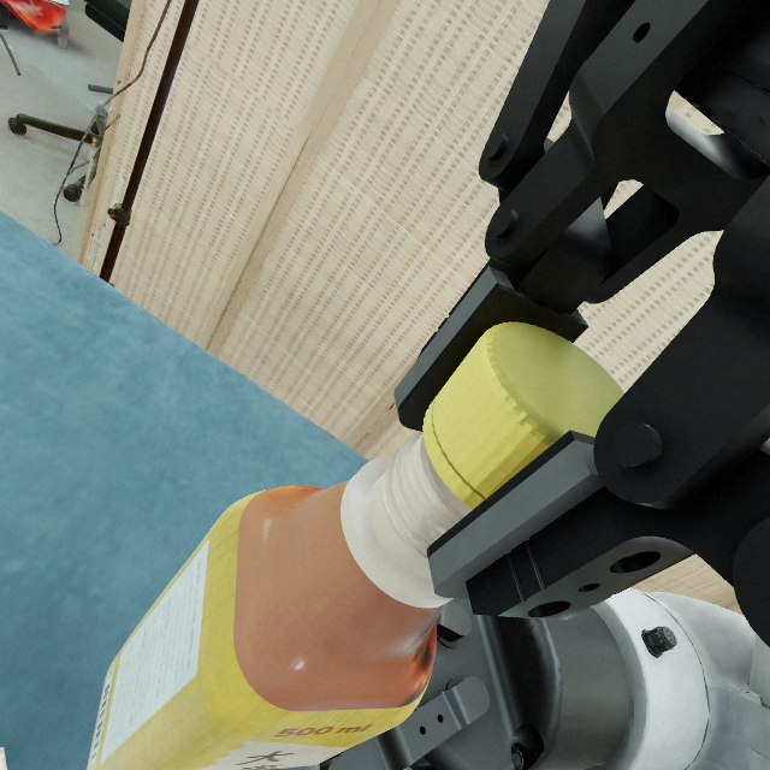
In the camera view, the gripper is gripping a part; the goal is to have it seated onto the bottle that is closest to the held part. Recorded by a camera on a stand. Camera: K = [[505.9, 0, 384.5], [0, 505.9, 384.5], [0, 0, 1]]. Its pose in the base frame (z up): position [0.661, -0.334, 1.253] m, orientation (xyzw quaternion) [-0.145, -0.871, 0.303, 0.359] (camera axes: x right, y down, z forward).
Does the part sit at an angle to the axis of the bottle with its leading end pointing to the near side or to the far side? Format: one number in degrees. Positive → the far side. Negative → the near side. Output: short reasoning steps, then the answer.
If it were straight, the part would be seen about 59° from end-on
It's seen about 52° from end-on
Its rear end leans 59 - 52 = 7° to the near side, so its leading end points to the far side
=> 7

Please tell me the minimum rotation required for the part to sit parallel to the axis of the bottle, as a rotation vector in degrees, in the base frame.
[-3, -8, 0]

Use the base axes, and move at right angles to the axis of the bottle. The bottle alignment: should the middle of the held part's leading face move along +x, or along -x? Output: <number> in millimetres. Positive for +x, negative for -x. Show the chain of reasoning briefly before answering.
Move toward the bottom of the picture ≈ 0.0 mm, along [-0.24, 0.97, 0.00]
Move to the far side ≈ 0.0 mm, along [-0.97, -0.24, 0.00]
x: 0.0 × -0.24 + 0.0 × -0.97 = 0.0 mm
=> 0.0

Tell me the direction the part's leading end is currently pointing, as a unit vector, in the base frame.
[-0.13, 0.06, -0.99]

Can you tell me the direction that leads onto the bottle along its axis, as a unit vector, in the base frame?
[0.00, 0.00, -1.00]

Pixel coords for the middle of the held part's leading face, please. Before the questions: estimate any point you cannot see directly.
(494,457)

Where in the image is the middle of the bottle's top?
(472,476)

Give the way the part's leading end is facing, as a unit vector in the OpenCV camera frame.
[-0.41, 0.66, 0.62]

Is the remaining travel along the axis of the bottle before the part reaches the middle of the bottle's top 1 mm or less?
no

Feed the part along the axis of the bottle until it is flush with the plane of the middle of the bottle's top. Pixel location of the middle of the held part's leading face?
(472,476)
